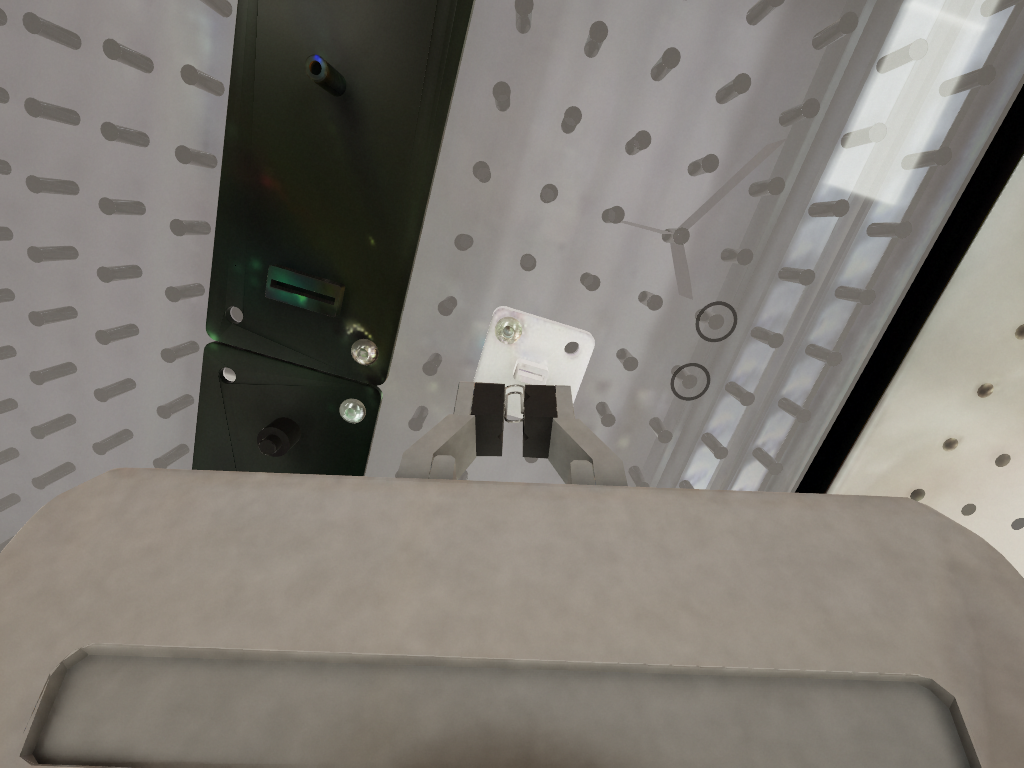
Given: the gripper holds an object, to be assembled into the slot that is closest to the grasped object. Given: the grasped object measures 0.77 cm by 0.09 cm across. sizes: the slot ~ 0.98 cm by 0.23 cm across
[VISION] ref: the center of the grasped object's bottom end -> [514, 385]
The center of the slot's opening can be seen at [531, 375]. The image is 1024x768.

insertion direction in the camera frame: [0.01, -0.31, 0.95]
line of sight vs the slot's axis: 17 degrees
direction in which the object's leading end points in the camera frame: [0.01, -0.31, 0.95]
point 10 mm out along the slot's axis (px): [531, 383]
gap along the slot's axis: 0.4 cm
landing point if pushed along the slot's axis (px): [514, 382]
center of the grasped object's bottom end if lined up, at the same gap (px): [531, 378]

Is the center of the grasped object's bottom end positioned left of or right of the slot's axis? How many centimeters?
left, 0.6 cm

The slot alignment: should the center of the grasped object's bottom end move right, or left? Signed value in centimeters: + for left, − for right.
-0.6

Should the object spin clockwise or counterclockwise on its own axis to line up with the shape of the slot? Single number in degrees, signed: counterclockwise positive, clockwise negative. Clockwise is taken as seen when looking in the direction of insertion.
-22

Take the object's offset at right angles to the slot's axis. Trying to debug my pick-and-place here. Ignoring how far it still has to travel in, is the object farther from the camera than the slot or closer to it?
Farther

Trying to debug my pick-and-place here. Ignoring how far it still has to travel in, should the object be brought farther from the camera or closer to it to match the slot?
Closer
